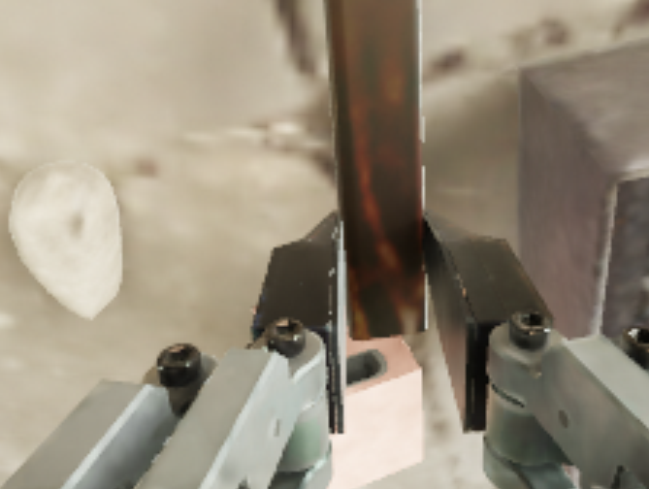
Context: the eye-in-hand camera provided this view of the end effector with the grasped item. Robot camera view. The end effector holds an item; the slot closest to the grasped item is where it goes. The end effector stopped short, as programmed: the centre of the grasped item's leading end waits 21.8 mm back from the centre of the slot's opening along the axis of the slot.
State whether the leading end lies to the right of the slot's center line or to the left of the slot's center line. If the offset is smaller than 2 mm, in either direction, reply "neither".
right
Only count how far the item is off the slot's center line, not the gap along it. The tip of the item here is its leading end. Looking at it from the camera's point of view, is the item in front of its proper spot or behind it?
front
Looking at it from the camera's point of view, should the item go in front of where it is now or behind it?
behind
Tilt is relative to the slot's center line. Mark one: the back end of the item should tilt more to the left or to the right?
left
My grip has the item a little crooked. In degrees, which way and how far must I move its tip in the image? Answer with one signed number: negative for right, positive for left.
-1.8°
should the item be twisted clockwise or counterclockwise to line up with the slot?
counterclockwise
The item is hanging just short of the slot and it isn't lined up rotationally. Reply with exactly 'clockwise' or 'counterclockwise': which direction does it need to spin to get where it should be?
counterclockwise
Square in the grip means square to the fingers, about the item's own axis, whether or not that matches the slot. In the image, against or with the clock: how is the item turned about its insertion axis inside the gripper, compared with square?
against the clock
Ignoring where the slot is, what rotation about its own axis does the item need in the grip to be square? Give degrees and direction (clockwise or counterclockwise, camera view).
8.4° clockwise
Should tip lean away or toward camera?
away
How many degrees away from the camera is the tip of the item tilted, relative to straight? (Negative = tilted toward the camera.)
-15.4°
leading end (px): x=387, y=329
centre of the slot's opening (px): x=344, y=372
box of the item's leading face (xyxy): [347, 317, 426, 341]
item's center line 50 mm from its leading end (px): x=378, y=132
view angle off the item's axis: 58.5 deg
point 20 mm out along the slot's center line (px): x=337, y=322
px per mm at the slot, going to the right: 3.6
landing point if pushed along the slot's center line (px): x=390, y=385
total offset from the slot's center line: 14 mm
